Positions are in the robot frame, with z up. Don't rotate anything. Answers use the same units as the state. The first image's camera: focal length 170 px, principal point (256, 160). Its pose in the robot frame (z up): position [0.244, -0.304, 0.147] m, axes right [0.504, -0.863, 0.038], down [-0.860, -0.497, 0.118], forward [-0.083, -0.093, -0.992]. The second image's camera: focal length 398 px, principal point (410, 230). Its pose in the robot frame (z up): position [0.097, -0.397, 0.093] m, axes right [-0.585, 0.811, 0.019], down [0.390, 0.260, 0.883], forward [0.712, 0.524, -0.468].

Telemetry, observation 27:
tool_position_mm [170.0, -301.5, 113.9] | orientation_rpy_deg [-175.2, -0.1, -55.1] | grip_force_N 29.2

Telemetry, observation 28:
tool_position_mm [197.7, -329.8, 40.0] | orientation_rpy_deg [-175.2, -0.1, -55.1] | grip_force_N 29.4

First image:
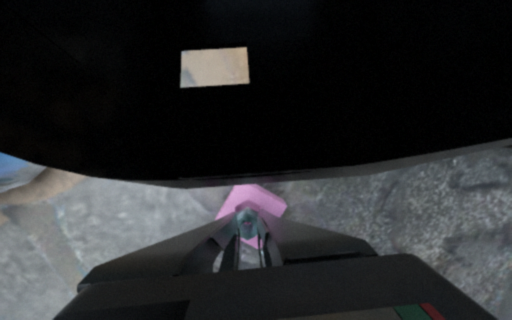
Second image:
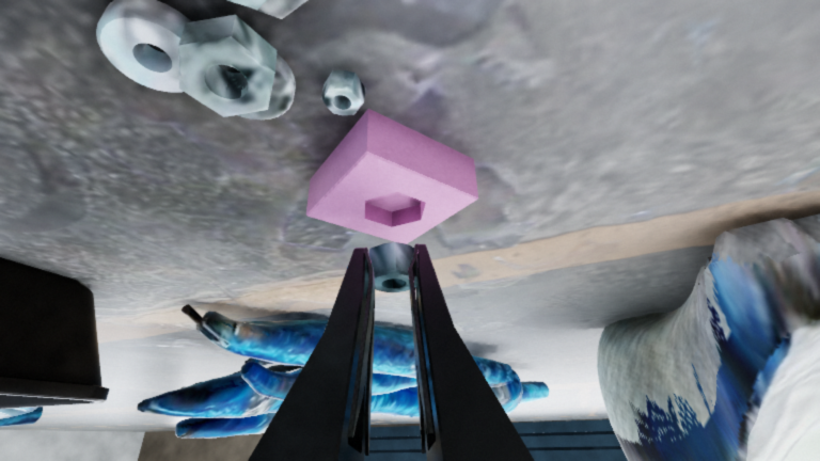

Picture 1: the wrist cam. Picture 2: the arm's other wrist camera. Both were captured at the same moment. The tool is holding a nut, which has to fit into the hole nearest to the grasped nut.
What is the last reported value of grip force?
29.4 N

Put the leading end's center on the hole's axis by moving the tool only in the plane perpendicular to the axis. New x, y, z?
[194.9, -331.3, 40.0]

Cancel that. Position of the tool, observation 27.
[170.0, -301.5, 113.9]
